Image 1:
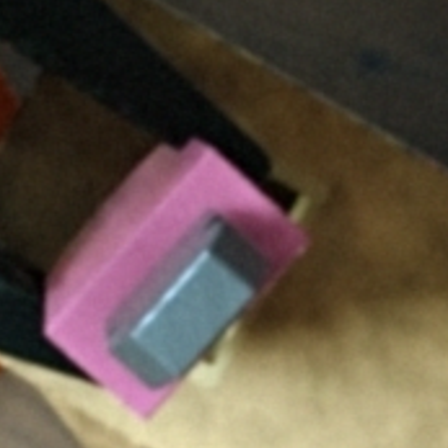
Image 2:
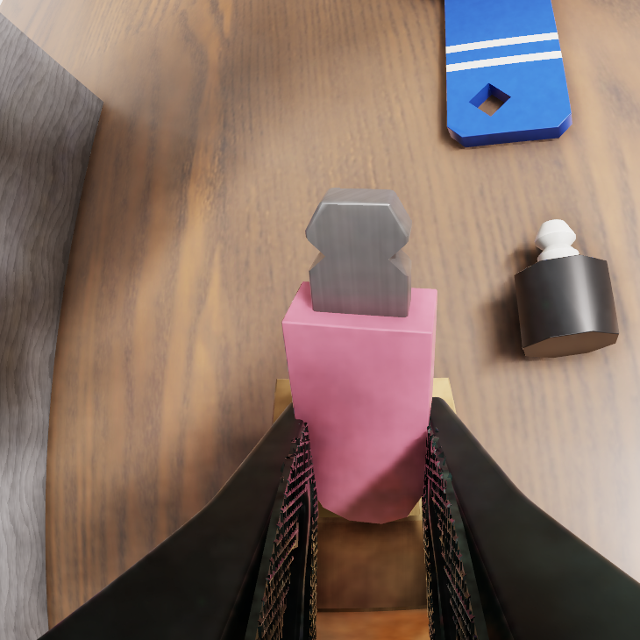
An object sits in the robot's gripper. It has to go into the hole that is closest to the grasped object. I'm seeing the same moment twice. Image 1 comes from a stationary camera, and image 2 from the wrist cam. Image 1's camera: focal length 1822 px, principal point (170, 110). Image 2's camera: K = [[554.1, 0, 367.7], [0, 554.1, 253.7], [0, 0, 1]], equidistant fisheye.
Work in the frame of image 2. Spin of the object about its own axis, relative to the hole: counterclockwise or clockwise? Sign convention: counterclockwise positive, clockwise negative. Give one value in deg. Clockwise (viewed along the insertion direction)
-12
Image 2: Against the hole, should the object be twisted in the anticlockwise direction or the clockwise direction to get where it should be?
anticlockwise
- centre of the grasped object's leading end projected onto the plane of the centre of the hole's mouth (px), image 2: (368, 521)
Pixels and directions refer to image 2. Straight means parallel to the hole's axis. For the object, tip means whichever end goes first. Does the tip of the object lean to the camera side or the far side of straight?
It leans to the camera side, by 6°.
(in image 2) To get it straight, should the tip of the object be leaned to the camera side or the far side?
Lean it 6° to the far side.
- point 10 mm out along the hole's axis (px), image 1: (210, 266)
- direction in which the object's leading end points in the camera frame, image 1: [-0.06, -0.03, 1.00]
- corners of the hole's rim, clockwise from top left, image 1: (214, 143), (311, 200), (211, 367), (115, 310)
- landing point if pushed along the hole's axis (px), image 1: (155, 223)
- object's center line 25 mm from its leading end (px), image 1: (165, 259)
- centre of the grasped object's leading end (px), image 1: (150, 231)
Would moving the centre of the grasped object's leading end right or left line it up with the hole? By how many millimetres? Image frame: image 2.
1 mm left
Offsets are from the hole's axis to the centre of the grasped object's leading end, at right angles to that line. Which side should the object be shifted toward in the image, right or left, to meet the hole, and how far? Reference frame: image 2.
Left, 1 mm
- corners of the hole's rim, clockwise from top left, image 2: (314, 468), (414, 466), (420, 515), (313, 517)
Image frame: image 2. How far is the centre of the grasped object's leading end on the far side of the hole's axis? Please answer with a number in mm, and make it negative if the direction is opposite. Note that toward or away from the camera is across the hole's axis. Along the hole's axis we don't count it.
-7
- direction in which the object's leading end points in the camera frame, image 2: [0.03, 0.89, 0.46]
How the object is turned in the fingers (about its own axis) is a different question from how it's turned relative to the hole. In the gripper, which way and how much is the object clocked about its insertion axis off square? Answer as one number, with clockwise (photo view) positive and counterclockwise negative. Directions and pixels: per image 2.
10°
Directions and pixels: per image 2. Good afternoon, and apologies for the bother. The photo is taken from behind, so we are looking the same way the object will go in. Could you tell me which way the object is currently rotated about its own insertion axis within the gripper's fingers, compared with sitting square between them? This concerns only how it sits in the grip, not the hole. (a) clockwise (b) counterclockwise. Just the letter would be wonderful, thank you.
a
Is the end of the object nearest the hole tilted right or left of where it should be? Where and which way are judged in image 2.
right
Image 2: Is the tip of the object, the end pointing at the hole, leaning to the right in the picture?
Yes
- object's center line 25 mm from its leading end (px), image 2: (366, 402)
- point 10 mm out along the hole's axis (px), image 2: (367, 464)
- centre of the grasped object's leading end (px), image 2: (370, 499)
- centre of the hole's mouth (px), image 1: (213, 255)
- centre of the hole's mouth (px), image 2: (365, 491)
